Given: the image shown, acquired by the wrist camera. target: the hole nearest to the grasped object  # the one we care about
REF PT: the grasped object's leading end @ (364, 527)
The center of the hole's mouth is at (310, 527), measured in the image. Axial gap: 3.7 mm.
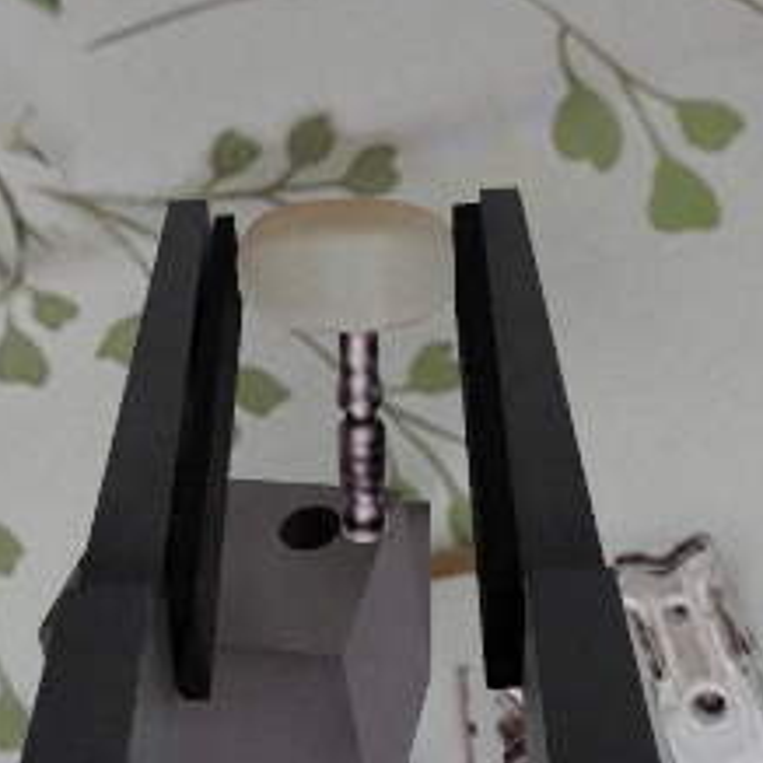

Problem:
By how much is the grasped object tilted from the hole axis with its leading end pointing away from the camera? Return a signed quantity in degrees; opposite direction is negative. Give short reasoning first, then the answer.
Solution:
Leading end at (364, 527)
30 mm back along its center line: (354, 285)
If it were straight, that would be at (324, 298)
The difference has a component of 8.3 px away from the camera
At about 5.17 px/mm, that's 8.3 / 5.17 = 1.6 mm
Its tail end leans asin(1.6 / 30) = 3° that way, so its leading end points towards the camera
=> -3
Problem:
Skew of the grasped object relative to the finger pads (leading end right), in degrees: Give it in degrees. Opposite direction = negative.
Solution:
0
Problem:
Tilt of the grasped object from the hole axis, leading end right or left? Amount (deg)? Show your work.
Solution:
Leading end at (364, 527)
30 mm back along its center line: (354, 285)
If it were straight, that would be at (324, 298)
The difference has a component of 32.8 px right
At about 9.42 px/mm, that's 32.8 / 9.42 = 3.5 mm
Its tail end leans asin(3.5 / 30) = 7° that way, so its leading end points left
=> left, 7 degrees
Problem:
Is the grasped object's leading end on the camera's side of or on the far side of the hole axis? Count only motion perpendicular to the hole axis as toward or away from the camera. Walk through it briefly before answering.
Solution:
Leading end at (364, 527), hole at (310, 527)
Gap along the axis ≈ 3.7 mm
Pushed straight in, it lands at (369, 554)
Its miss has a component of 39.4 px towards the camera
Scale that way ≈ 6.19 px/mm
Offset = 39.4 / 6.19 = 6.4 mm
=> camera's side
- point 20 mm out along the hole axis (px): (282, 384)
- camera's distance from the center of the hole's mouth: 18.0 cm
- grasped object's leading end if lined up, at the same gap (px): (305, 501)
